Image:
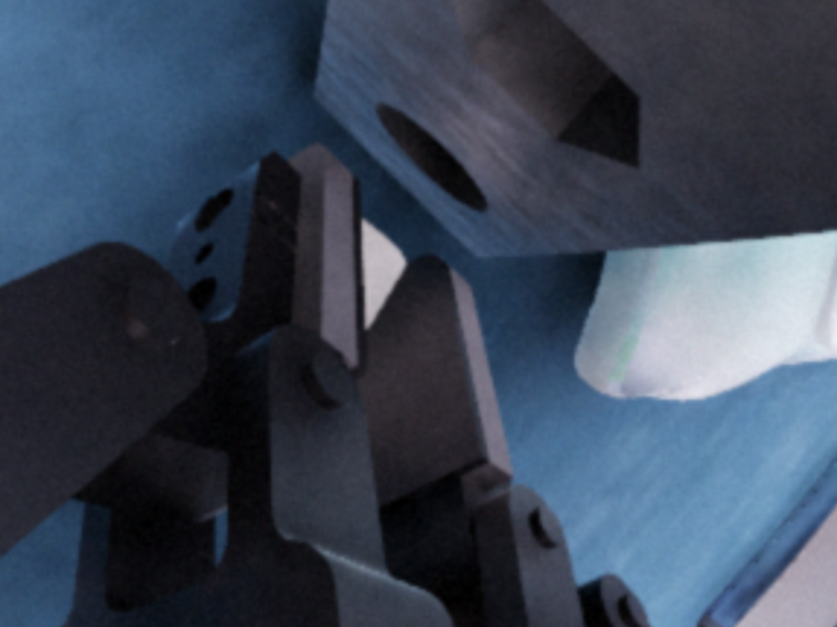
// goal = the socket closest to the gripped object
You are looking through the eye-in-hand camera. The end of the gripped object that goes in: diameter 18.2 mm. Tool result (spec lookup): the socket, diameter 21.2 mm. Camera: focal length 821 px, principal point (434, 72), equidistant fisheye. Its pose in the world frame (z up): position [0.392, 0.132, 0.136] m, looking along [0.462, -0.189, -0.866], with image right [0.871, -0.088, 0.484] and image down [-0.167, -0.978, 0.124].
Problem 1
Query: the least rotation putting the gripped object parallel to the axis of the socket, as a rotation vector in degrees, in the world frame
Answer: [5, -8, -4]
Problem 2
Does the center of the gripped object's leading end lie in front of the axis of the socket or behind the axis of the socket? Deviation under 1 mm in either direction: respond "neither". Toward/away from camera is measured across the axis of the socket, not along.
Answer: behind
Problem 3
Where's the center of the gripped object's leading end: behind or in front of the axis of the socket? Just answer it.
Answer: behind
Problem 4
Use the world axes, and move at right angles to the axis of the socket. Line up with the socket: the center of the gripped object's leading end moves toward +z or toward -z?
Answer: +z
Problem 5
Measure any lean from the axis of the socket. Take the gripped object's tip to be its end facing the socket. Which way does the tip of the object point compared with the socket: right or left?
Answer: Left
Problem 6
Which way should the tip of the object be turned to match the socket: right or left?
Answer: Right
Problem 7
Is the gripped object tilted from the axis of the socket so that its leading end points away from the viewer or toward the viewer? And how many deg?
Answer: 6° away
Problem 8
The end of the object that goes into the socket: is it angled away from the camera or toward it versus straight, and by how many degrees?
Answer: Away from the camera, 6°
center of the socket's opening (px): (430, 158)
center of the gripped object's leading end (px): (361, 230)
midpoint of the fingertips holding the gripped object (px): (341, 281)
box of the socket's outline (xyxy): [375, 102, 488, 212]
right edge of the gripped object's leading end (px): (407, 264)
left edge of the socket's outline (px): (375, 104)
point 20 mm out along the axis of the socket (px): (328, 263)
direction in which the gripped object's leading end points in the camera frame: [0.56, -0.73, 0.39]
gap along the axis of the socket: 13 mm
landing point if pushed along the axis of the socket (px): (426, 163)
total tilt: 10°
